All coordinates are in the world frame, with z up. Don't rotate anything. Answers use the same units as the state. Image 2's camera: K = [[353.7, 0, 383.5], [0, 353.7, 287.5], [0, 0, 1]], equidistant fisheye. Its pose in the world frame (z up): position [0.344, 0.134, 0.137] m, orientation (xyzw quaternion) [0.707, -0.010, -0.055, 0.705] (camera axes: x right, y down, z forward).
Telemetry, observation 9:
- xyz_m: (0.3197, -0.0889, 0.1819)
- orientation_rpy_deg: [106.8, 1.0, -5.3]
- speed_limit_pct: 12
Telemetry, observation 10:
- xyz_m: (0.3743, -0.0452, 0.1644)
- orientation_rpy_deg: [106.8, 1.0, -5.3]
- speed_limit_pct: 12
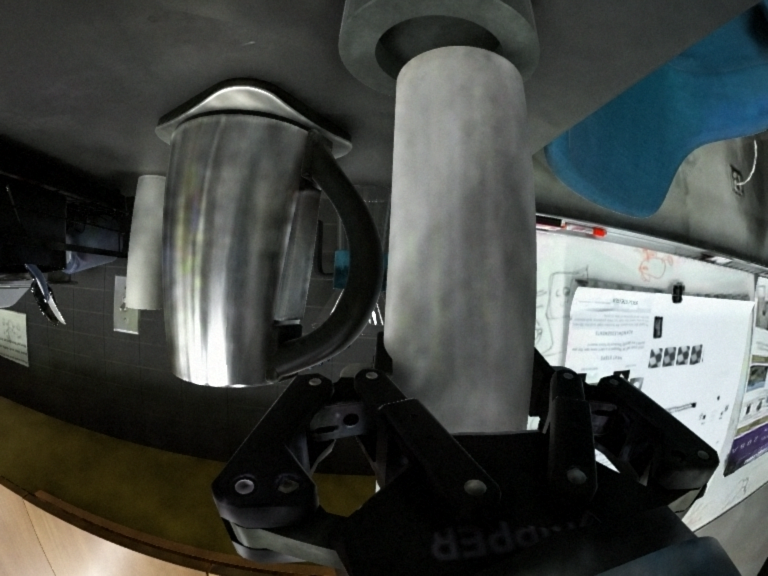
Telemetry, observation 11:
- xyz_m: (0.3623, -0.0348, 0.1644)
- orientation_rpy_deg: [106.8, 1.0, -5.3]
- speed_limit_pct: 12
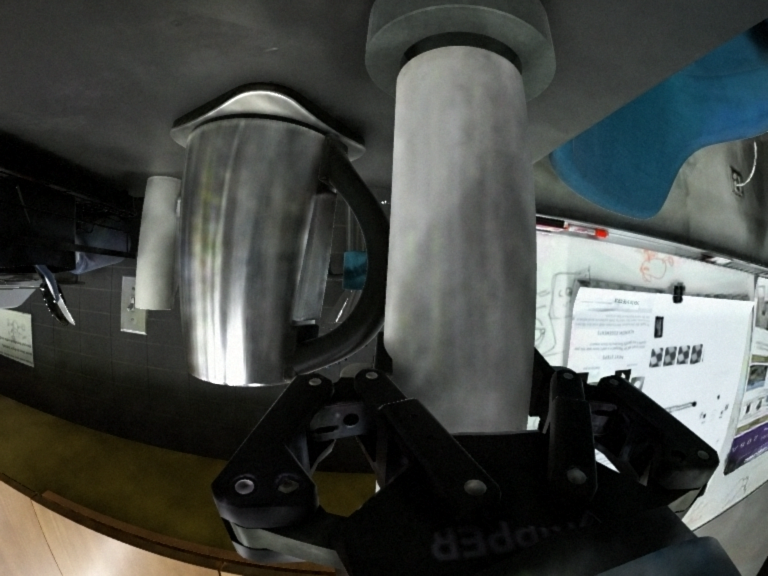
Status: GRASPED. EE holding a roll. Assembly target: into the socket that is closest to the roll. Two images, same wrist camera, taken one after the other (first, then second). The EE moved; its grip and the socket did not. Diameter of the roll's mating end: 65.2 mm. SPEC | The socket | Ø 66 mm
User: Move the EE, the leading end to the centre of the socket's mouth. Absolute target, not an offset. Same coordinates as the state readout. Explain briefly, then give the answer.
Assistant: Now at (0.3623, -0.0348, 0.1644)
Move by (0.0012, -0.0034, -0.0133)
x: 0.3623 + 0.0012 = 0.3635
y: -0.0348 - 0.0034 = -0.0382
z: 0.1644 - 0.0133 = 0.1511
So: (0.3635, -0.0382, 0.1511)
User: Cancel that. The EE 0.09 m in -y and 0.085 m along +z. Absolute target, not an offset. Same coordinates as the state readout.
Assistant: (0.3623, -0.1248, 0.2494)
